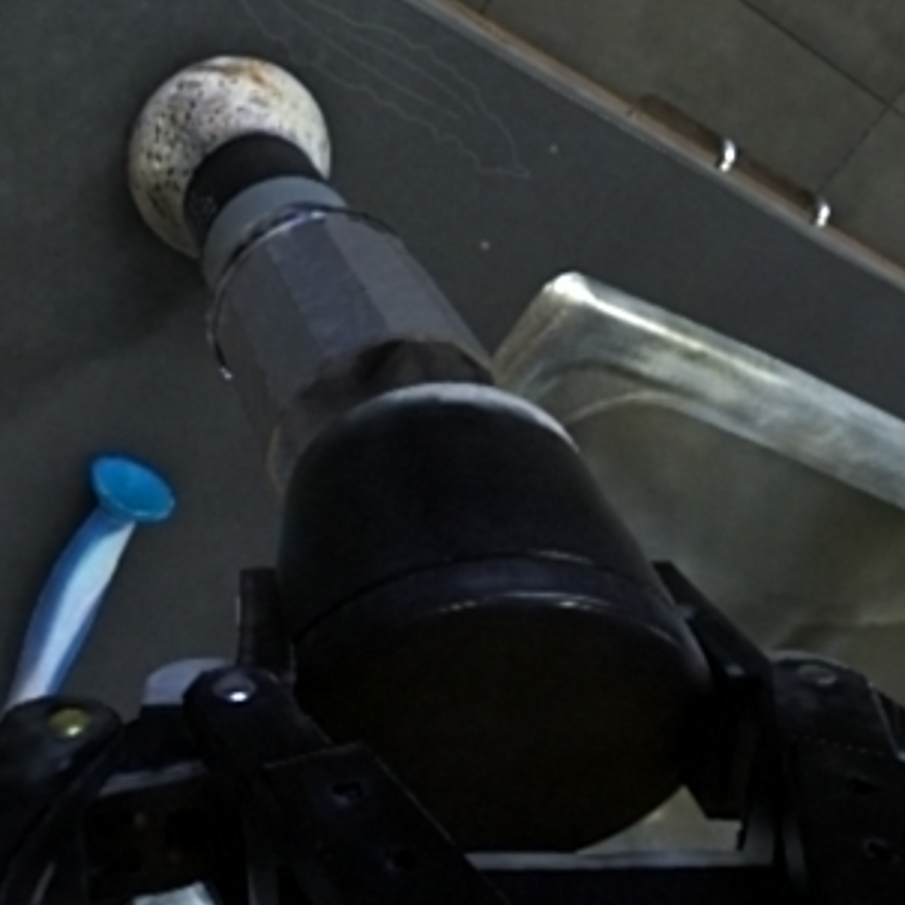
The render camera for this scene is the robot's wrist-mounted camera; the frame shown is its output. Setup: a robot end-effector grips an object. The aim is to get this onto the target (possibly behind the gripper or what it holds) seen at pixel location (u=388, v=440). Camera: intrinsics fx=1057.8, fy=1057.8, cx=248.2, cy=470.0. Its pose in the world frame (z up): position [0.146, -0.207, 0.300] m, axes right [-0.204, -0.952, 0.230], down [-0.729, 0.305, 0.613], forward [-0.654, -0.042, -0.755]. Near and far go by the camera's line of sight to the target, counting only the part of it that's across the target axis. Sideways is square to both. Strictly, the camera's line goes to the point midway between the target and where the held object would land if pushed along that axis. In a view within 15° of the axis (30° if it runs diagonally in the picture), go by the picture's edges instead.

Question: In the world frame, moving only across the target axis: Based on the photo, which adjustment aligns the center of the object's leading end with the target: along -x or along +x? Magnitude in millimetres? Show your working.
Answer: Move right ≈ -1.1 mm, along [0.26, -0.96, 0.00]
Move to the far side ≈ 9.0 mm, along [-0.96, -0.26, 0.00]
x: -1.1 × 0.26 + 9.0 × -0.96 = -8.9 mm
Answer: 8.9 mm -x
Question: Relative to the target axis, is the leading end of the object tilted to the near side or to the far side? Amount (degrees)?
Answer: 6 deg to the far side
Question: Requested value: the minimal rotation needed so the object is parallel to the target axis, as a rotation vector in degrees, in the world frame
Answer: [13, -3, 0]
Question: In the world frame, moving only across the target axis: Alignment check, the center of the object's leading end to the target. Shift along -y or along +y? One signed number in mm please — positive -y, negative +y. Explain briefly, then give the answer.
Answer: Move right ≈ -1.1 mm, along [0.26, -0.96, 0.00]
Move to the far side ≈ 9.0 mm, along [-0.96, -0.26, 0.00]
y: -1.1 × -0.96 + 9.0 × -0.26 = -1.3 mm
Answer: 1.3
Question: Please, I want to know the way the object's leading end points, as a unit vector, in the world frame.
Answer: [-0.05, -0.22, -0.97]
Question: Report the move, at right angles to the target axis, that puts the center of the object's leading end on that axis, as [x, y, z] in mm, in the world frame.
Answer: [-8.9, -1.3, 0.0]
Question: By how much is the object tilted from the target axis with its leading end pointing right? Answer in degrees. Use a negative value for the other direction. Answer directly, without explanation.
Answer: 11
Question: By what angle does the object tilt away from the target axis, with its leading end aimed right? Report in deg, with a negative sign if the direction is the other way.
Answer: 11
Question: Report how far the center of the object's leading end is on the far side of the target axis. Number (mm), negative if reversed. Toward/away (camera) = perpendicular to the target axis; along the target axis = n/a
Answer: -9.0
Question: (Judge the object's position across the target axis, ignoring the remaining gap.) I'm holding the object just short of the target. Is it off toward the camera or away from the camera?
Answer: It's off toward the camera.
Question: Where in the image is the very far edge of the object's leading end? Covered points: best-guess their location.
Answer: (479, 596)
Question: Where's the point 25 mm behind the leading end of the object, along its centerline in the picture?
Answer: (453, 610)
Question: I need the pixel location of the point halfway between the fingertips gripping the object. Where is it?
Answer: (445, 613)
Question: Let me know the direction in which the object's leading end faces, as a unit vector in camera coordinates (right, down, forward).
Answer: [0.00, -0.63, 0.78]
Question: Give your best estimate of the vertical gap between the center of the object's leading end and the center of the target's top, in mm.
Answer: 28.5
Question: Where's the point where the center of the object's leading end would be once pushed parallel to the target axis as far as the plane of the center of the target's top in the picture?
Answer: (376, 407)
